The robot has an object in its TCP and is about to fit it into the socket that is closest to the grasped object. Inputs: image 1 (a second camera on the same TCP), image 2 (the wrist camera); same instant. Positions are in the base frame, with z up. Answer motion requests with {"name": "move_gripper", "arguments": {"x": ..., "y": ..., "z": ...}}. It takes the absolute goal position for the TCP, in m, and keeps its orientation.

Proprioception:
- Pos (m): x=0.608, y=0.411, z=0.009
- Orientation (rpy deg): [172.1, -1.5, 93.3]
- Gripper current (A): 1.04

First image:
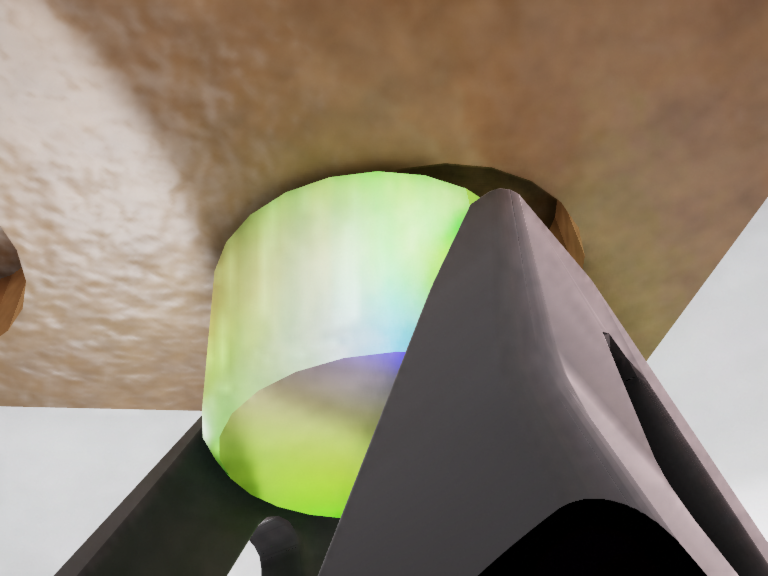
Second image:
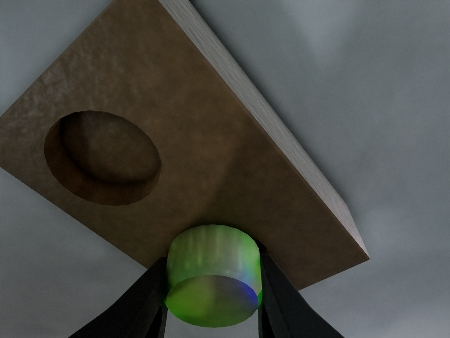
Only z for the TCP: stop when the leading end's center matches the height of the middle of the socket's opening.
{"name": "move_gripper", "arguments": {"x": 0.608, "y": 0.411, "z": 0.008}}
